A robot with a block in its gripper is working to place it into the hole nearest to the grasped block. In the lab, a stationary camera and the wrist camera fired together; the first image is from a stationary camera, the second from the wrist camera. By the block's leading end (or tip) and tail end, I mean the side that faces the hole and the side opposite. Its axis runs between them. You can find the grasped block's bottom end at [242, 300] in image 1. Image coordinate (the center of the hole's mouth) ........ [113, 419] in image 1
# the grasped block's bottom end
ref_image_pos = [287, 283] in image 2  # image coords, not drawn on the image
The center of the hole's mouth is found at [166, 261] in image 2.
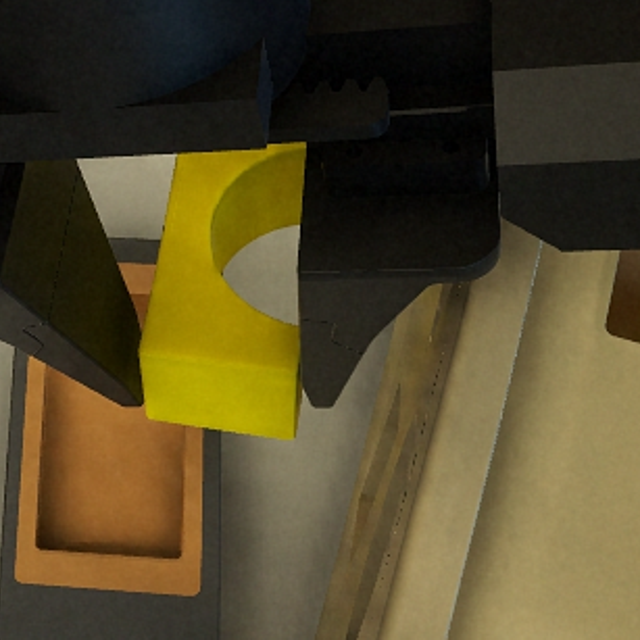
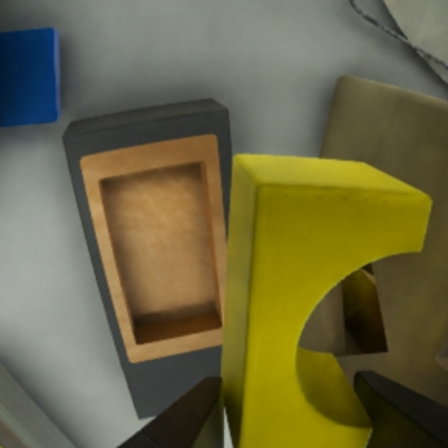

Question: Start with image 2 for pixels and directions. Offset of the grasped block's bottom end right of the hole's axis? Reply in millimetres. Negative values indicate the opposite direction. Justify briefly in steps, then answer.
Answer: Leading end at [287, 283], hole at [166, 261]
Gap along the axis ≈ 44.4 mm
Pushed straight in, it lands at [239, 213]
Its miss has a component of 86.7 px right
Scale that way ≈ 3.12 px/mm
Offset = 86.7 / 3.12 = 27.8 mm
Answer: 27.8
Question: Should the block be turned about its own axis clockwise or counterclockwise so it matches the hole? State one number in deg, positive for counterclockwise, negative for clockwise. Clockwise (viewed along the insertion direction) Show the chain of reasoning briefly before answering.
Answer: Across its leading end, its midline runs from [224, 283] to [345, 283]
Matched to the hole, that would run from [224, 292] to [346, 275]
So it's rolled about 8° clockwise
Answer: 8
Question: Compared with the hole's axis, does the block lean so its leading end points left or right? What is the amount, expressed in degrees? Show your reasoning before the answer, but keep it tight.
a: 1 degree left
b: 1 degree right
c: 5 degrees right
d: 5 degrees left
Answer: Leading end at [287, 283]
20 mm back along its center line: [310, 328]
If it were straight, that would be at [320, 334]
The difference has a component of 8.3 px left
At about 4.94 px/mm, that's 8.3 / 4.94 = 1.7 mm
Its tail end leans asin(1.7 / 20) = 5° that way, so its leading end points right
Answer: c
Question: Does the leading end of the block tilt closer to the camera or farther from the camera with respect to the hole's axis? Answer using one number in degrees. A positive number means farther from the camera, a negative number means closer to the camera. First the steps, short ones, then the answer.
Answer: If it were straight, the block would be seen about 38° from end-on
It's seen about 30° from end-on
Its tail end leans 38 - 30 = 8° closer to the camera, so its leading end points farther from the camera
Answer: 8
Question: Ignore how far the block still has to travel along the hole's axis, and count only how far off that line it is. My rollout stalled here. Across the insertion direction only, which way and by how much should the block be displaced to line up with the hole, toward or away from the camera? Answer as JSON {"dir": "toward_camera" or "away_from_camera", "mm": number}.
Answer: {"dir": "away_from_camera", "mm": 5.4}
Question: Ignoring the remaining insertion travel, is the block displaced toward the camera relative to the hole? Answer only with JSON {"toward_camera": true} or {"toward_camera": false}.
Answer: {"toward_camera": true}
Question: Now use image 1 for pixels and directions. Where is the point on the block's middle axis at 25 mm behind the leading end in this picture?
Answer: [238, 238]
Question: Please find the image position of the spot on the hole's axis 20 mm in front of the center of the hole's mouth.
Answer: [114, 389]
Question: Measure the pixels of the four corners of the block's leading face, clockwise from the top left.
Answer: [194, 171], [334, 186], [296, 443], [145, 420]
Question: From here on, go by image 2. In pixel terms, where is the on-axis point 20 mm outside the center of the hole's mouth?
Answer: [174, 293]
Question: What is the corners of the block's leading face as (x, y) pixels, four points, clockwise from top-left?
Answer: [231, 152], [365, 161], [326, 381], [219, 386]
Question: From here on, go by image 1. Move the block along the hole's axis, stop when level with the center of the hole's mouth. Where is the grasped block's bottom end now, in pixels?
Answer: [226, 374]
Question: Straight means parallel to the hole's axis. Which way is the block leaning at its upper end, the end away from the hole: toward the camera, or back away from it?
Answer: Back away from it
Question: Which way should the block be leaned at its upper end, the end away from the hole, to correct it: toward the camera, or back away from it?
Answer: Toward the camera
